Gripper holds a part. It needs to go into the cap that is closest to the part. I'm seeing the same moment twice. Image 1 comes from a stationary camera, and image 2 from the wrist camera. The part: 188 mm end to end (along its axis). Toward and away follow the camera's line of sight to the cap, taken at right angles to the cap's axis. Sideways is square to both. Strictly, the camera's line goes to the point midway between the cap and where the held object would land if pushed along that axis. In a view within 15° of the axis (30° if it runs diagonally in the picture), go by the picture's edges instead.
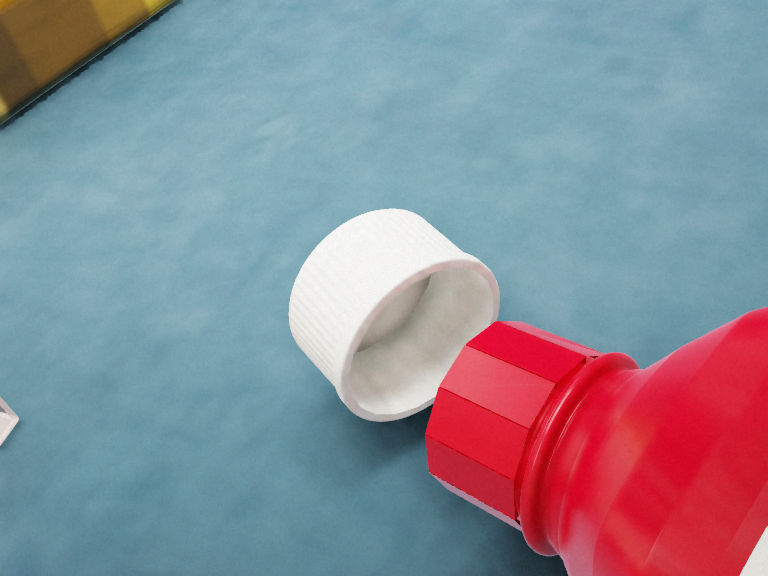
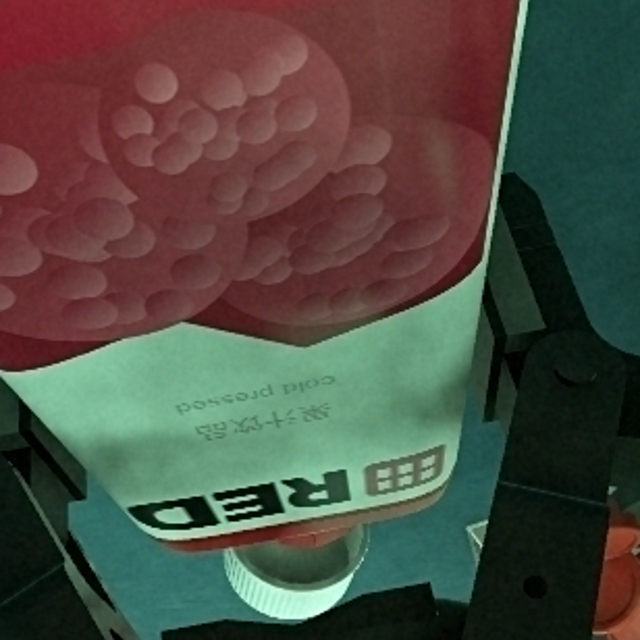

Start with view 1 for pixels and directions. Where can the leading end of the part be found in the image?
x=484, y=405

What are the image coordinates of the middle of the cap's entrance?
x=424, y=343

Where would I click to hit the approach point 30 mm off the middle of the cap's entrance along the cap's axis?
x=527, y=443

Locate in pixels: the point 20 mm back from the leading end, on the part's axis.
x=578, y=449

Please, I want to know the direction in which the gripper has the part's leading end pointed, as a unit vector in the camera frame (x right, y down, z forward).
[-0.72, -0.29, 0.63]

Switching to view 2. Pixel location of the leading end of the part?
x=306, y=483

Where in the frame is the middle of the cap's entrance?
x=298, y=522

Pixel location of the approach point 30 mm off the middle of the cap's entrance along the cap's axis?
x=314, y=463

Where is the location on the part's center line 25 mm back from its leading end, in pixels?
x=294, y=443

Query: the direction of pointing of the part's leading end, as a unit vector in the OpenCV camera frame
[0.13, 0.40, 0.91]

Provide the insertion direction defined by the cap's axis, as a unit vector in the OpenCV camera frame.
[-0.12, 0.54, 0.83]

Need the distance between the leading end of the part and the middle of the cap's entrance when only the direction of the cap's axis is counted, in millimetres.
18

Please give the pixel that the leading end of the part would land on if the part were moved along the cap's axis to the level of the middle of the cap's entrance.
x=296, y=517

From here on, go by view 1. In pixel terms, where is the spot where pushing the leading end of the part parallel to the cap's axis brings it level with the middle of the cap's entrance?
x=426, y=348

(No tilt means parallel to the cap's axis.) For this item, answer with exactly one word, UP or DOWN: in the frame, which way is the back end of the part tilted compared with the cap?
UP

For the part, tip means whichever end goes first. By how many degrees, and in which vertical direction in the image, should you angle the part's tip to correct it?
17° up

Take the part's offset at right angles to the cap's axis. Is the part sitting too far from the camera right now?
Yes

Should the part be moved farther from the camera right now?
No
